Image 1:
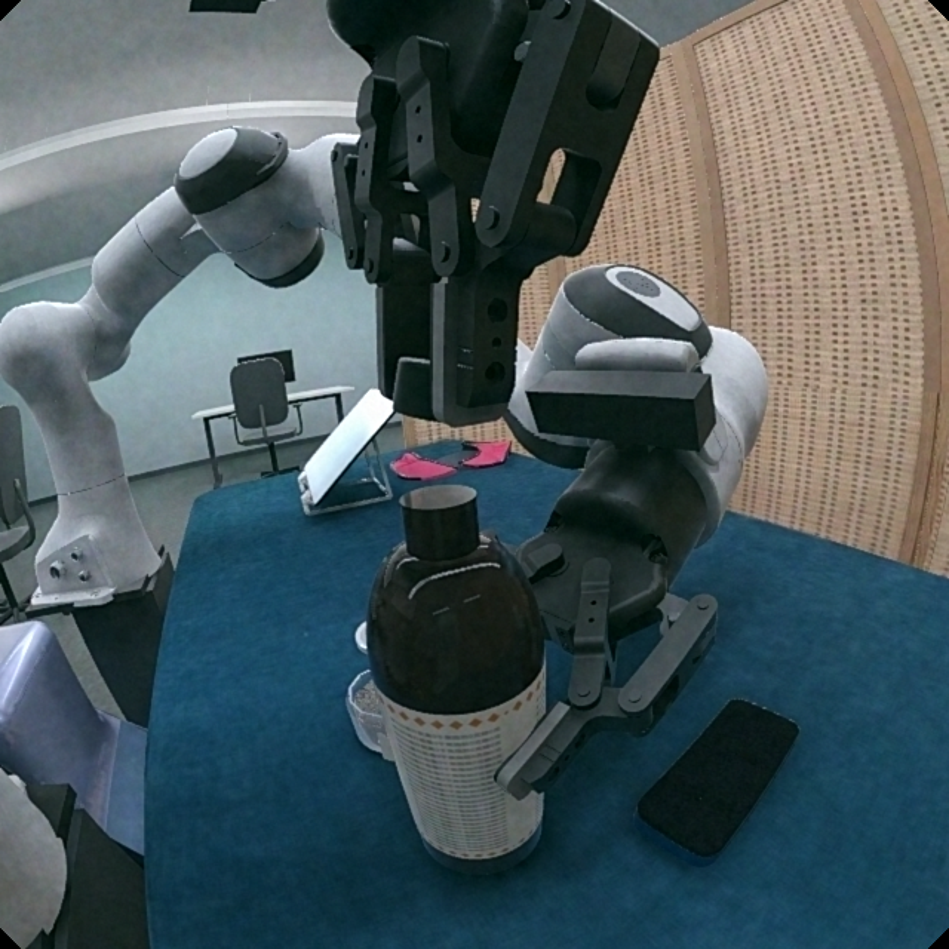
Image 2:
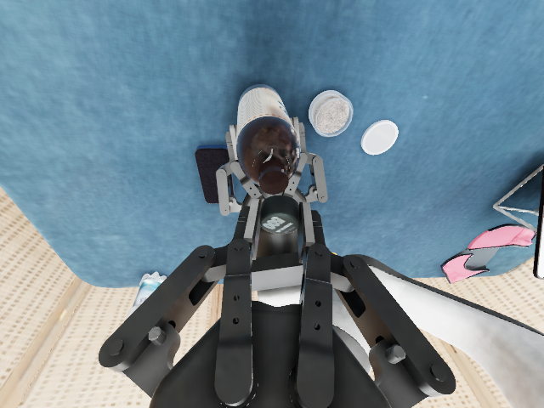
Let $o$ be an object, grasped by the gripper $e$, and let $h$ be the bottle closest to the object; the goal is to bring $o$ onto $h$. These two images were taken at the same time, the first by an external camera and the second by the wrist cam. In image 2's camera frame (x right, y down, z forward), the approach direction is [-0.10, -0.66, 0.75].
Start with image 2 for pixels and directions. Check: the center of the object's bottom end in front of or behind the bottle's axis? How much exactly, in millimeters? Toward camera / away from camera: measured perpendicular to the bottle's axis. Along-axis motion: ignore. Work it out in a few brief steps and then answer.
Image 2: leading end at [280, 206], bottle at [274, 183]
Image 1: leading end at [436, 414], bottle at [437, 495]
Let g be the gap along the axis, d the offset away from image 2's camera, and s the offset to the right in image 2
s ≈ 1.2 mm
In image 2 it looks 18.0 mm out along the axis: 0.59 g + 0.81 d = 18.0
In image 1 it looks 24.7 mm out along the axis: 0.95 g + 0.2 d + 0.23 s = 24.7
Solving: g = 24.8 mm, d = 4.1 mm
Answer: Behind, 4.1 mm
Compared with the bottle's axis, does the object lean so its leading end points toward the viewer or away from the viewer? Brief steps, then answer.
Leading end at [280, 206]
10 mm back along its center line: [279, 218]
If it were straight, that would be at [282, 216]
The difference has a component of 1.7 px away from the viewer
At about 0.98 px/mm, that's 1.7 / 0.98 = 1.7 mm
Its tail end leans asin(1.7 / 10) = 10° that way, so its leading end points toward the viewer
Answer: Toward
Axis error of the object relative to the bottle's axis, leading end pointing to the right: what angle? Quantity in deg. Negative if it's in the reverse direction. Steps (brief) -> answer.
Leading end at [280, 206]
10 mm back along its center line: [279, 218]
If it were straight, that would be at [282, 216]
The difference has a component of 2.7 px to the left
At about 1.41 px/mm, that's 2.7 / 1.41 = 1.9 mm
Its tail end leans asin(1.9 / 10) = 11° that way, so its leading end points to the right
Answer: 11
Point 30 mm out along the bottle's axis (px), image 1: [427, 399]
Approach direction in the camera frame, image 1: [0.09, 0.96, 0.27]
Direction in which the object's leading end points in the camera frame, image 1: [-0.17, 0.95, 0.27]
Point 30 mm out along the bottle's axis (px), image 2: [278, 207]
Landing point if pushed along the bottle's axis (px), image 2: [276, 187]
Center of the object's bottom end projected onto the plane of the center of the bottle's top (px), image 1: [445, 491]
